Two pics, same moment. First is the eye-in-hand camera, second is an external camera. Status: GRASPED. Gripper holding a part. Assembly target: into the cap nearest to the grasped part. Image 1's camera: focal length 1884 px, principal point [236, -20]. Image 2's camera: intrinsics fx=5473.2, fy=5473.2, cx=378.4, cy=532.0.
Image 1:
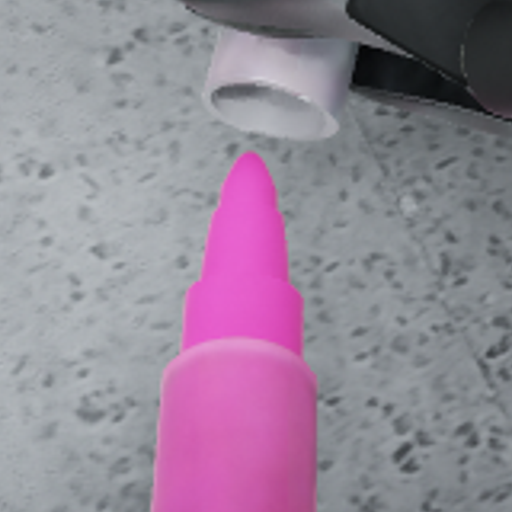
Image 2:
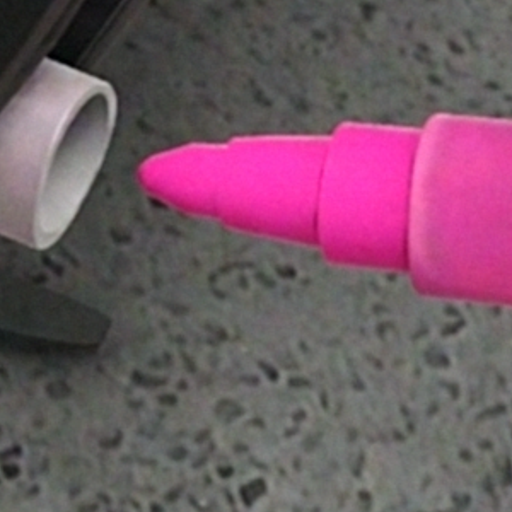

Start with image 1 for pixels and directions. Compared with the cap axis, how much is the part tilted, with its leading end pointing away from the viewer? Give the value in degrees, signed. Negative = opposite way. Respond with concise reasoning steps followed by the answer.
If it were straight, the part would be seen about 69° from end-on
It's seen about 57° from end-on
Its rear end leans 69 - 57 = 12° toward the viewer, so its leading end points away from the viewer
=> 12
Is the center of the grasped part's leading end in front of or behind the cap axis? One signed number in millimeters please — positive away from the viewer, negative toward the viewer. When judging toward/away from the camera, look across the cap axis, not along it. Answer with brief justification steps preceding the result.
Image 1: leading end at [250, 154], cap at [267, 110]
Image 2: leading end at [138, 174], cap at [74, 162]
Let g be the gap along the axis, d the offset away from image 1's camera, and s the offset to the right in image 1
s ≈ -0.6 mm
In image 1 it looks 4.8 mm out along the axis: 0.92 g + 0.38 d = 4.8
In image 2 it looks -1.1 mm across the axis (down is positive): 0.69 d - 0.72 s = -1.1
Solving: g = 6.1 mm, d = -2.2 mm
=> -2.2
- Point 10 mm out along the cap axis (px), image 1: [245, 197]
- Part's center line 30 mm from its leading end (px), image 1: [238, 423]
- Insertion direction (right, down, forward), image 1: [0.24, -0.87, 0.44]
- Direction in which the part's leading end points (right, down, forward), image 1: [0.04, -0.78, 0.62]
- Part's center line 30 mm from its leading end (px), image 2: [490, 208]
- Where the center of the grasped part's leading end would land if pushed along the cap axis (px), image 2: [72, 147]
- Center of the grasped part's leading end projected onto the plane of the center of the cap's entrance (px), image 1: [264, 101]
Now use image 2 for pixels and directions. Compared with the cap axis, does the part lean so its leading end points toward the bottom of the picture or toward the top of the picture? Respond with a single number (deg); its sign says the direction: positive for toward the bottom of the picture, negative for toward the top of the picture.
16
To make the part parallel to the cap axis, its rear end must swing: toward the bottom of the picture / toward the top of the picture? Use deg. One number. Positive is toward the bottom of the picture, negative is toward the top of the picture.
16
